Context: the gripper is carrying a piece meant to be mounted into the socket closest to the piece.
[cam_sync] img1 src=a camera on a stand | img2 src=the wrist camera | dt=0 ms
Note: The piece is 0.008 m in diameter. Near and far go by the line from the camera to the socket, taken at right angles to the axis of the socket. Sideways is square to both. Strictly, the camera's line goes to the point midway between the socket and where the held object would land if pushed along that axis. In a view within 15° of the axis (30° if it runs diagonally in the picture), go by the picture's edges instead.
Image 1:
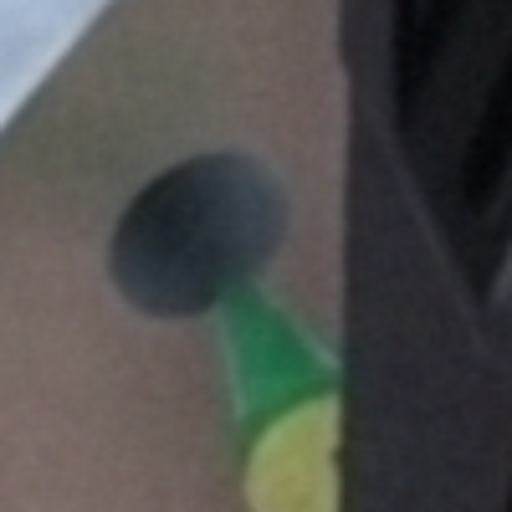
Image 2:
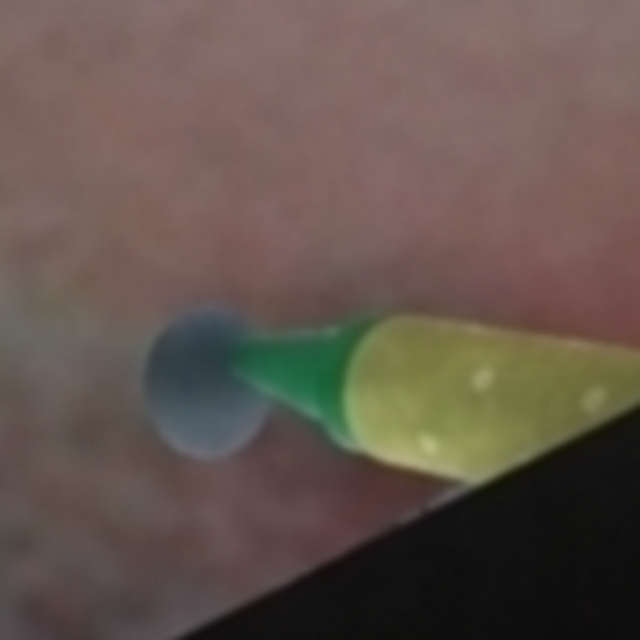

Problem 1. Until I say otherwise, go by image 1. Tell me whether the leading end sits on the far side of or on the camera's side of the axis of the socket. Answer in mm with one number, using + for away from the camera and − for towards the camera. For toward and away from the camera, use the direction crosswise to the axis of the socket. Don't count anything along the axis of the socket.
1.6

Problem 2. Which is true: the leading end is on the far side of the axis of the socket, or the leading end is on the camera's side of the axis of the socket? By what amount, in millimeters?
Far side, 1.6 mm

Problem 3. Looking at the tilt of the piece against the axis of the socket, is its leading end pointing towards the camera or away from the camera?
Away

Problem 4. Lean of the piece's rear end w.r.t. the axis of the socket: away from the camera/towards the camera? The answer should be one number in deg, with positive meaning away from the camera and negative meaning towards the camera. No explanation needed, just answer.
-6.2

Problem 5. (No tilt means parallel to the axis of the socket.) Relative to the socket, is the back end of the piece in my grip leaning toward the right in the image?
No

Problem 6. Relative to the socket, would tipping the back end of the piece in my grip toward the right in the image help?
Yes
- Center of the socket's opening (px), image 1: [198, 235]
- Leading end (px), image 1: [237, 295]
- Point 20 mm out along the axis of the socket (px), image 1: [391, 479]
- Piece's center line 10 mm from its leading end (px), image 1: [303, 417]
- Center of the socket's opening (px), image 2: [210, 382]
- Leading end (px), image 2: [238, 356]
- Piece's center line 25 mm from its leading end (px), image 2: [551, 418]
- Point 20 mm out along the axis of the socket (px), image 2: [407, 396]
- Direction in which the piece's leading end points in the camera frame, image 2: [-0.67, -0.10, 0.74]
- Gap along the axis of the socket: 3.0 mm
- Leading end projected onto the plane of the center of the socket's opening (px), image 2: [213, 355]
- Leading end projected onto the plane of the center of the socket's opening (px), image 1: [208, 259]

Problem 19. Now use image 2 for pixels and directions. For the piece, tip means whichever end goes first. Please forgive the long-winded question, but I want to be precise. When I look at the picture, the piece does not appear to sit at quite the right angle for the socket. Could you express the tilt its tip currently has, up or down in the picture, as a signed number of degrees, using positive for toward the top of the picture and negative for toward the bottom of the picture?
+5.1°

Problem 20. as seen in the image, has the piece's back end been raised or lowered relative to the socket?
it's been lowered.
